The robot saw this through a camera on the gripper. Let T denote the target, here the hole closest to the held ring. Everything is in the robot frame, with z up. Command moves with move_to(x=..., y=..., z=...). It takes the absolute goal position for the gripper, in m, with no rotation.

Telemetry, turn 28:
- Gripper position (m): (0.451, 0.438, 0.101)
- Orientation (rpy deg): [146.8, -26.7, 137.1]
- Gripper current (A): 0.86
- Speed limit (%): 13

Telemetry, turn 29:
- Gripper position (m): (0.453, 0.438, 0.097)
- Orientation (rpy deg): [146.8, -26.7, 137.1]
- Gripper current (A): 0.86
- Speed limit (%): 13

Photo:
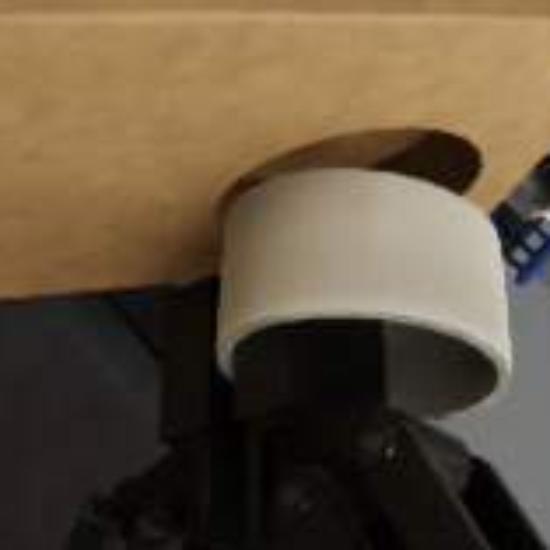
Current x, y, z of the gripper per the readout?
(0.453, 0.438, 0.097)
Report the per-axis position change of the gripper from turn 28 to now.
(0.002, 0.000, -0.004)
